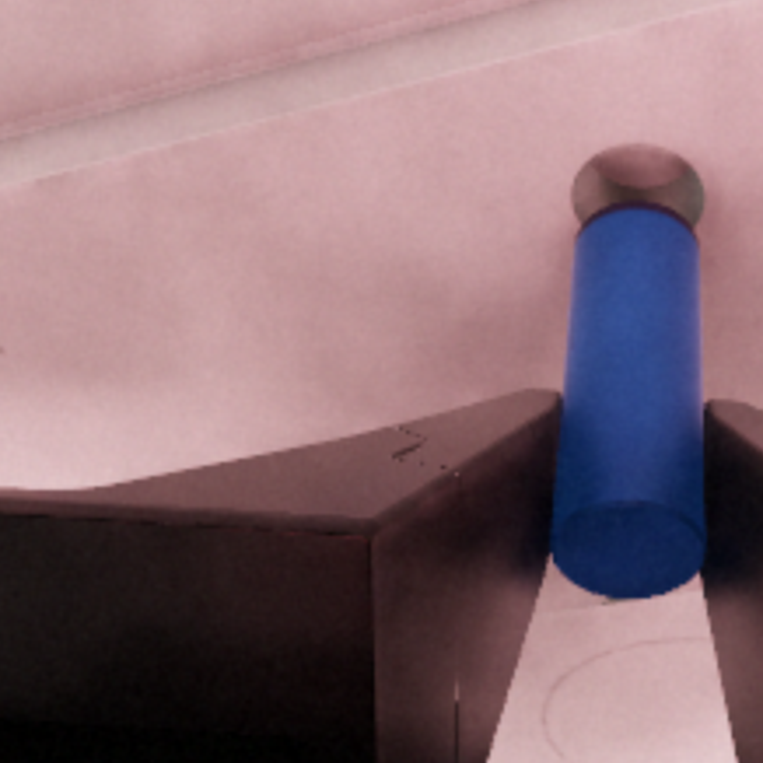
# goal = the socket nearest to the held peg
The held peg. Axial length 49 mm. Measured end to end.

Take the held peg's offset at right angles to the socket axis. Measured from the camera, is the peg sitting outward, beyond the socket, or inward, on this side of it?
Outward
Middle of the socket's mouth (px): (637, 199)
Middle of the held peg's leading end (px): (636, 248)
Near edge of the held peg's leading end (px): (639, 197)
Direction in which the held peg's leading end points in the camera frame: [0.02, -0.69, 0.73]
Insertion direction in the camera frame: [0.04, -0.69, 0.72]
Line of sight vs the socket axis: 37.5°
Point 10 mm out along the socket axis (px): (635, 250)
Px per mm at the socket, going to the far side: 6.3
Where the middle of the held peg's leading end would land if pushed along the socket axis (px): (637, 229)
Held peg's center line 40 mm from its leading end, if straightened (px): (623, 487)
